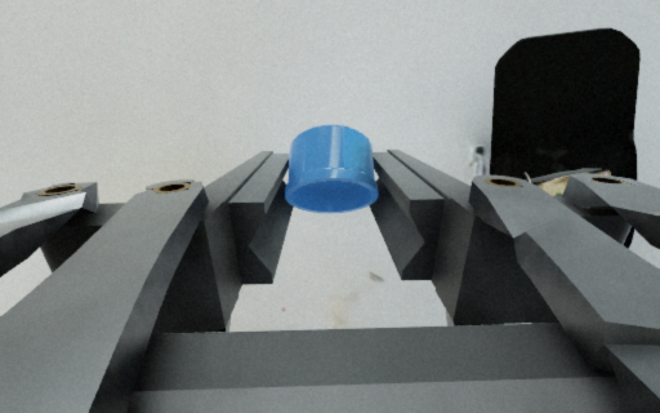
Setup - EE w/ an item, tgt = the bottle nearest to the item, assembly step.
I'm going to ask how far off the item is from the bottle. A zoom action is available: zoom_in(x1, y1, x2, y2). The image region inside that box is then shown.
zoom_in(150, 3, 560, 413)
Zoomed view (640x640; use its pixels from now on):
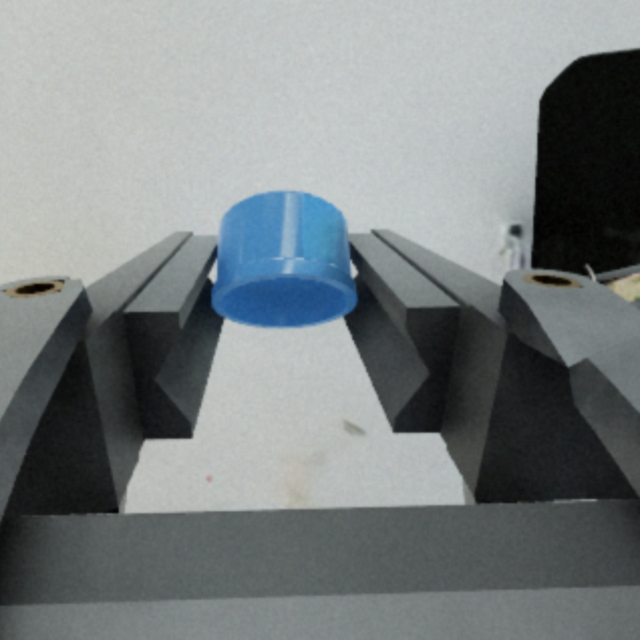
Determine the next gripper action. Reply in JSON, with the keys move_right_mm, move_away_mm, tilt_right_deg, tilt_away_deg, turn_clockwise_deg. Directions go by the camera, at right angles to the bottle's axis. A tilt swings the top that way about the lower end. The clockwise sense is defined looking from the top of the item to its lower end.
{"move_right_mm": -12.8, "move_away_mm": -6.1, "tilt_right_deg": -3, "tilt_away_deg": -27, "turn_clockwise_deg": 0}
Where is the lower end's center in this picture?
(284, 305)
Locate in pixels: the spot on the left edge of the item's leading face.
(212, 305)
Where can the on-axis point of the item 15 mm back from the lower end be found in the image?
(283, 247)
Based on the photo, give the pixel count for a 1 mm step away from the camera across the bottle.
2.7
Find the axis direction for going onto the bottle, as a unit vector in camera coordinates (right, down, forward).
[0.04, 0.99, 0.12]
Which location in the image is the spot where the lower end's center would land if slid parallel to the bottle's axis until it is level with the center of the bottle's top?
(292, 510)
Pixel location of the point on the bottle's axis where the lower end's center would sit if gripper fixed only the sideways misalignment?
(225, 311)
